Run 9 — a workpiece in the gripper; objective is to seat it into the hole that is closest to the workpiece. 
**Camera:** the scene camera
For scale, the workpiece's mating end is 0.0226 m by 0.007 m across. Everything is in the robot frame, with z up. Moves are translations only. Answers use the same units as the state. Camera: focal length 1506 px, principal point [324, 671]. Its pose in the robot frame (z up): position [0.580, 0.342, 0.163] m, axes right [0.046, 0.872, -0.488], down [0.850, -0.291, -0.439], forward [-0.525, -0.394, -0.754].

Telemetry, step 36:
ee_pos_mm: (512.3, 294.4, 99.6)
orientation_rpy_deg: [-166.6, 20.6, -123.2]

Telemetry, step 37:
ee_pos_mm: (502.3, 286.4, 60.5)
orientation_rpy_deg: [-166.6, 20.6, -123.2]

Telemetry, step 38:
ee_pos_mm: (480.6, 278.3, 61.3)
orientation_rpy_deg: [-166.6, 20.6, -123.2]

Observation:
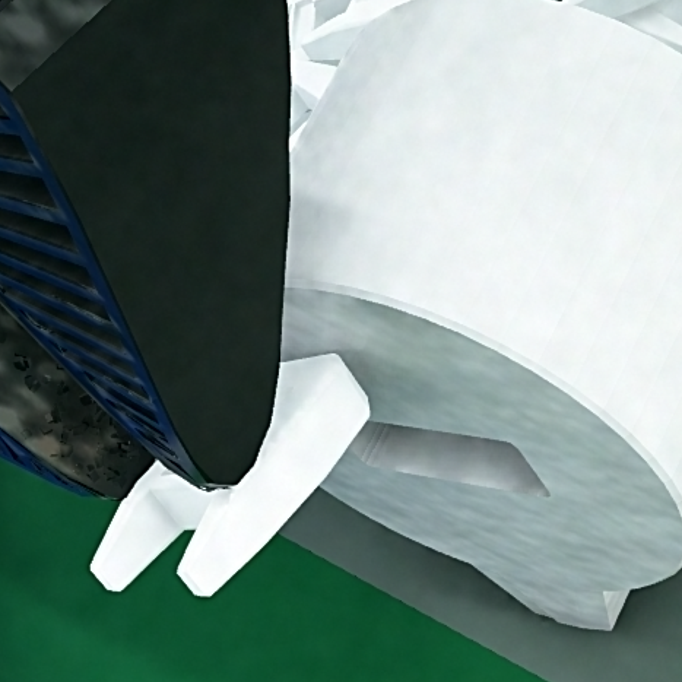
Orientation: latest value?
[-166.6, 20.6, -123.2]
